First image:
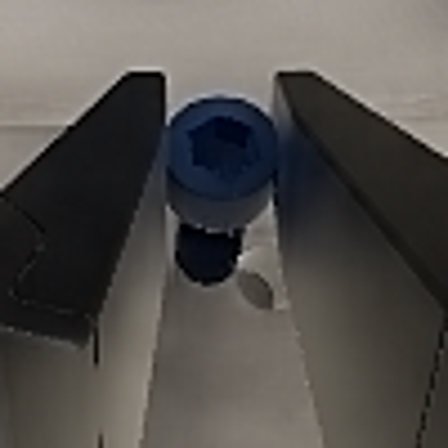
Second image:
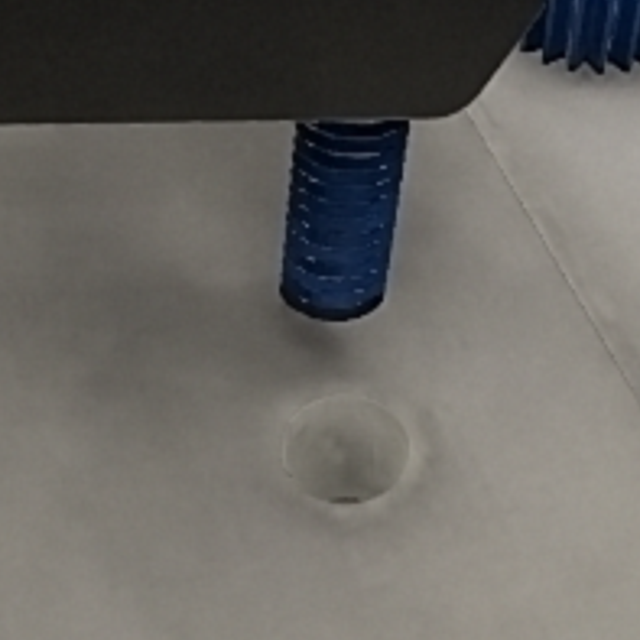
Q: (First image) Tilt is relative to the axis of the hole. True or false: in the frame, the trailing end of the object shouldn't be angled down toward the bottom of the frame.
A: False

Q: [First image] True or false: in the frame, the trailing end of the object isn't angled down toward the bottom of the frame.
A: True

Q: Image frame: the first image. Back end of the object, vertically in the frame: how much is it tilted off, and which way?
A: 8°, up

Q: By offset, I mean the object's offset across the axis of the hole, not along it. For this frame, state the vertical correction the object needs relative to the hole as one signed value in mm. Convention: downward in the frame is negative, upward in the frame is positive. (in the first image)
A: -1.0 mm

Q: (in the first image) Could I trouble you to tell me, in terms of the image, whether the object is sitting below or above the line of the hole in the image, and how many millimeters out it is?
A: Above, 1.0 mm

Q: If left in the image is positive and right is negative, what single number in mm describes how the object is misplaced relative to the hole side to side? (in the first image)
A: +9.7 mm

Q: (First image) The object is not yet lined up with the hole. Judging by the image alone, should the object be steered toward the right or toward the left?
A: Toward the right

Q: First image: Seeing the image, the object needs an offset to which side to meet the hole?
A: The right

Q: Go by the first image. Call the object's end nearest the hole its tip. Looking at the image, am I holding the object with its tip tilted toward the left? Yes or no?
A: No
